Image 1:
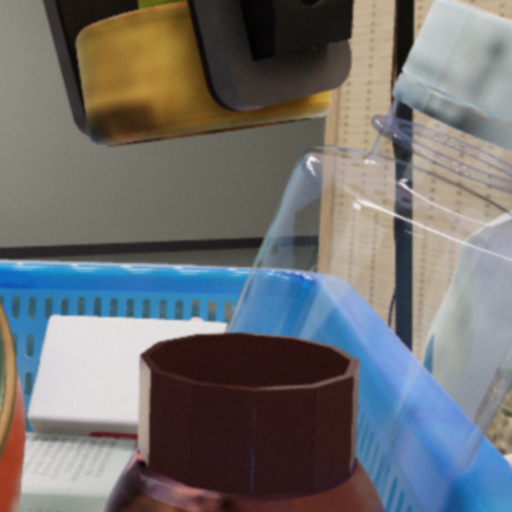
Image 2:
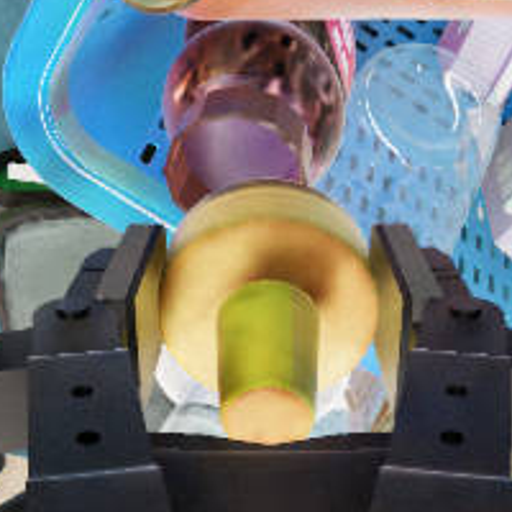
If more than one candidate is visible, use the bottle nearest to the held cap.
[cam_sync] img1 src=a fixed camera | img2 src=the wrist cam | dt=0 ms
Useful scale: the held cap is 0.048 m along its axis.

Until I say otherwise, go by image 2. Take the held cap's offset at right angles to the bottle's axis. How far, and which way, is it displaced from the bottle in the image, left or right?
11.5 mm right

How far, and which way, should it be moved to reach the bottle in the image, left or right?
11.5 mm left

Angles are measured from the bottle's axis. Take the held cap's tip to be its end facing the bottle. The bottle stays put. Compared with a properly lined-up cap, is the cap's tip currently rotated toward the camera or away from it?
The tip is rotated 8.1° away from the camera.

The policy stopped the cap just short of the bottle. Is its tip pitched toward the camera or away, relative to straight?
Its tip is pitched away from the camera.

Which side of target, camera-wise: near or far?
Near.

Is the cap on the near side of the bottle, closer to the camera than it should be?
Yes

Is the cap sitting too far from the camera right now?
No

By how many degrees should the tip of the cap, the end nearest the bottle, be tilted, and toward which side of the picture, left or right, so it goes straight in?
4.5° to the right

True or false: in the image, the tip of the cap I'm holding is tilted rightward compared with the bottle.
False
